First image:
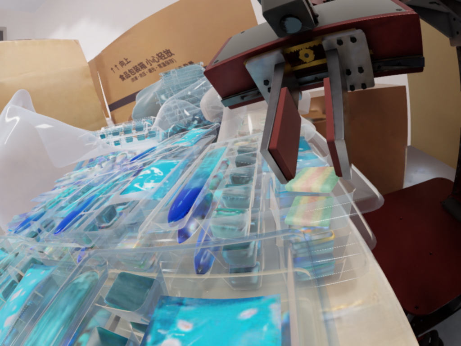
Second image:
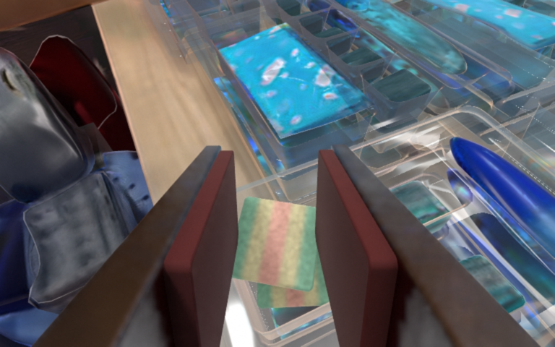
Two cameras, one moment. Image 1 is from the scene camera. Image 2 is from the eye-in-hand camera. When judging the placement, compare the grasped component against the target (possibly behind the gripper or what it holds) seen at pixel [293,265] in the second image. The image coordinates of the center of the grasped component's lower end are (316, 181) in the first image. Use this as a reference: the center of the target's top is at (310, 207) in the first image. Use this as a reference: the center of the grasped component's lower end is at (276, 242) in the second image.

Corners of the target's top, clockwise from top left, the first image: (295, 195), (334, 195), (329, 222), (283, 220)
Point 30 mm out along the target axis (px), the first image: (303, 147)
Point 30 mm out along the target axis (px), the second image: (288, 208)
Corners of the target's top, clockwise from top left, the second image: (257, 233), (325, 229), (334, 302), (256, 306)
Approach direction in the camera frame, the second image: [0.07, 0.63, 0.78]
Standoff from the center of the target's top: 14.2 mm
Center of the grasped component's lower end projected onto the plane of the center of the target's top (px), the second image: (279, 265)
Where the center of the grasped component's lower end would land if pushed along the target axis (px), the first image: (318, 208)
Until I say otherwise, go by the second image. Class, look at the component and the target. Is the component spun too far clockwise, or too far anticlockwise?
clockwise
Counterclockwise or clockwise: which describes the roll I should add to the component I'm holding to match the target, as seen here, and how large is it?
Counterclockwise, 12°.
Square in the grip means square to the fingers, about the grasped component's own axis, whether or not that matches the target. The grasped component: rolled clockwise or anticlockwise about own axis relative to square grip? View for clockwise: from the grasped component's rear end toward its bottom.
Clockwise
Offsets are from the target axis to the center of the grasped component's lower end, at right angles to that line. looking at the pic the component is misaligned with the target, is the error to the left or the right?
to the left
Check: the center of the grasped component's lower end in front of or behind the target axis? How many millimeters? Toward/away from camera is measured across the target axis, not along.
Behind, 0.5 mm
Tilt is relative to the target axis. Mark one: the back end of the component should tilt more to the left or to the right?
left
